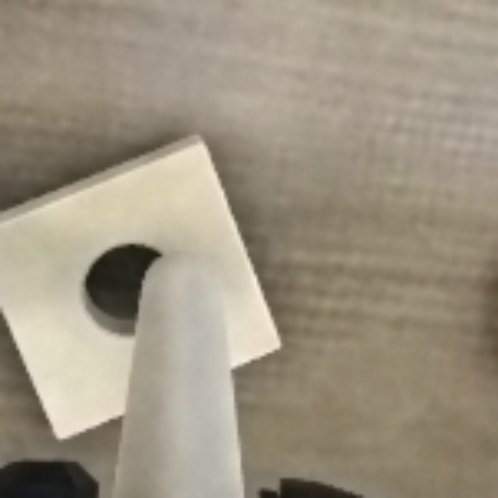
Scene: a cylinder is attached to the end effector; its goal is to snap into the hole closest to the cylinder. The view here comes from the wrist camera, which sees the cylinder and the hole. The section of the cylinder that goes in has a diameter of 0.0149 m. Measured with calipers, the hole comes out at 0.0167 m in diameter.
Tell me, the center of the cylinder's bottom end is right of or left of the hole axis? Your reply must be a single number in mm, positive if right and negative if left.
9
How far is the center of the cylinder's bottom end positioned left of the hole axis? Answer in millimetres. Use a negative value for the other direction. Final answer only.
-9
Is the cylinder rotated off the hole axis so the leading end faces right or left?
right
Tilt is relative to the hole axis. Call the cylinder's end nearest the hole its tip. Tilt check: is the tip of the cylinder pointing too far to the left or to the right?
right
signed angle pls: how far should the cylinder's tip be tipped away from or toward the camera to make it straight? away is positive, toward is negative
-2°
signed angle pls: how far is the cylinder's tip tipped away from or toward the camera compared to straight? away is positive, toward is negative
+2°
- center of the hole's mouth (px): (130, 290)
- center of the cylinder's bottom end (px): (182, 289)
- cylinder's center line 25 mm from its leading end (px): (183, 335)
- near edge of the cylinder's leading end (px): (174, 250)
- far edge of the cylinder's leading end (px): (190, 327)
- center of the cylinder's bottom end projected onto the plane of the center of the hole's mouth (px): (181, 285)
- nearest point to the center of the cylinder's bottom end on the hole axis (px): (131, 294)
